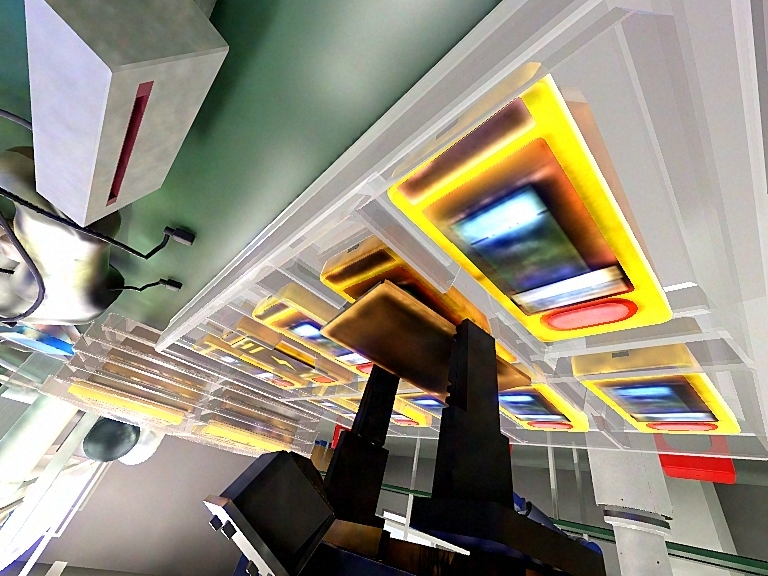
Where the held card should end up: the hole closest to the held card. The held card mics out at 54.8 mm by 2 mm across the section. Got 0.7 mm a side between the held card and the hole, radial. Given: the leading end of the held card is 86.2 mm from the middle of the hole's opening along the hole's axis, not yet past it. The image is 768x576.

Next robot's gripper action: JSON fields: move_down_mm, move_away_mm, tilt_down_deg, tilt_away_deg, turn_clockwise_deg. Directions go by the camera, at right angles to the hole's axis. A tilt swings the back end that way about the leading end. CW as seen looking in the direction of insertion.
{"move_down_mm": 17.1, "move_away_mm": 1.5, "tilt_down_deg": 14, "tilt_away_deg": 6, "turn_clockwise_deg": -3}
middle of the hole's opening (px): (124, 157)
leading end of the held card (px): (346, 309)
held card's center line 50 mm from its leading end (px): (432, 361)
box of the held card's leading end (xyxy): [318, 277, 384, 332]
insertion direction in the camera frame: [-0.60, -0.71, -0.38]
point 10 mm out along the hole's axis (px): (153, 184)
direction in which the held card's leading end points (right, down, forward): [-0.78, -0.52, -0.33]
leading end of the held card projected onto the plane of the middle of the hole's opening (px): (169, 123)
